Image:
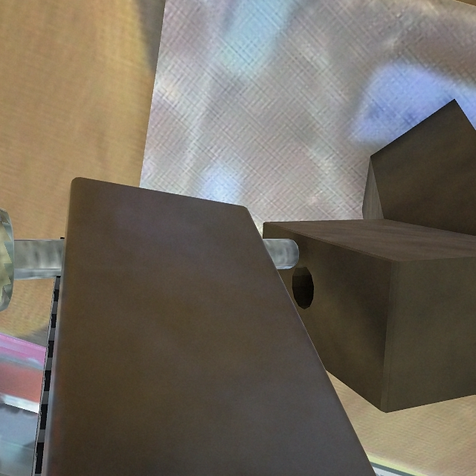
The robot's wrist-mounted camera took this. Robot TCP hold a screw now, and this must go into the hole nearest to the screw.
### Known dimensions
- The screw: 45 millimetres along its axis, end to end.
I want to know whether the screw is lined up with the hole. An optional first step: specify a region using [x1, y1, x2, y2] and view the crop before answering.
[220, 150, 420, 350]
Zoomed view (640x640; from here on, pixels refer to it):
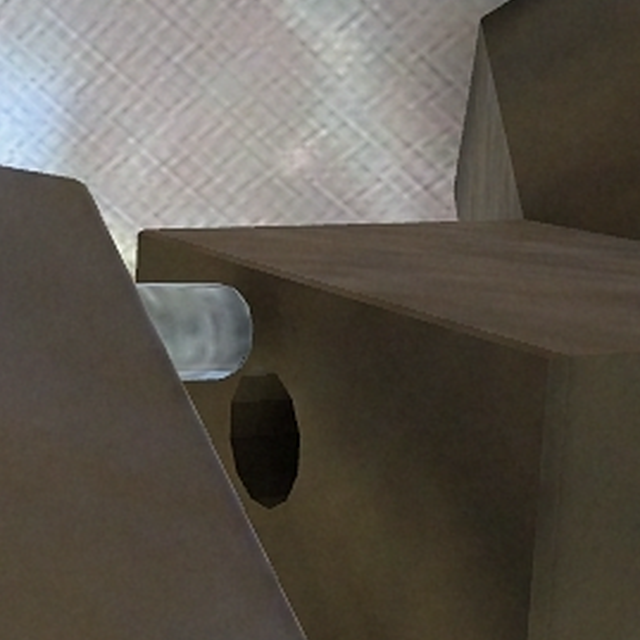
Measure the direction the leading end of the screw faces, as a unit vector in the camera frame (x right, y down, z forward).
[0.85, 0.00, 0.53]
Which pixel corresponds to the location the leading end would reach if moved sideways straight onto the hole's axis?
(231, 439)
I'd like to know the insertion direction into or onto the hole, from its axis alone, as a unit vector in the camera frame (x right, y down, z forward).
[0.93, -0.04, 0.37]
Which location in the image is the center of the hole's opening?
(263, 437)
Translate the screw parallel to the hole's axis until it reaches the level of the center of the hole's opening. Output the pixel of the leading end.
(260, 328)
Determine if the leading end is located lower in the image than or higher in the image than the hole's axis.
Higher
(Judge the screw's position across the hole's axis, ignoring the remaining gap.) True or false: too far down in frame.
False
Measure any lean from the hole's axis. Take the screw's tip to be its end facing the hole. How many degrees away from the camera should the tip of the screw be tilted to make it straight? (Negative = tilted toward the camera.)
-10°
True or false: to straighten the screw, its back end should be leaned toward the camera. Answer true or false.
false
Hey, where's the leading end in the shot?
(228, 330)
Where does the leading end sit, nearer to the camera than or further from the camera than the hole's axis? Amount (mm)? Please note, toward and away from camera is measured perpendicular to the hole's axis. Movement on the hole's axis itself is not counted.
Nearer, 0.5 mm
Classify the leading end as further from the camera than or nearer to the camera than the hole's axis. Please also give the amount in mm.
Nearer, 0.5 mm
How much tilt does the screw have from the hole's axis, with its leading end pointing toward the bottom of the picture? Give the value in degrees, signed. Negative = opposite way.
1
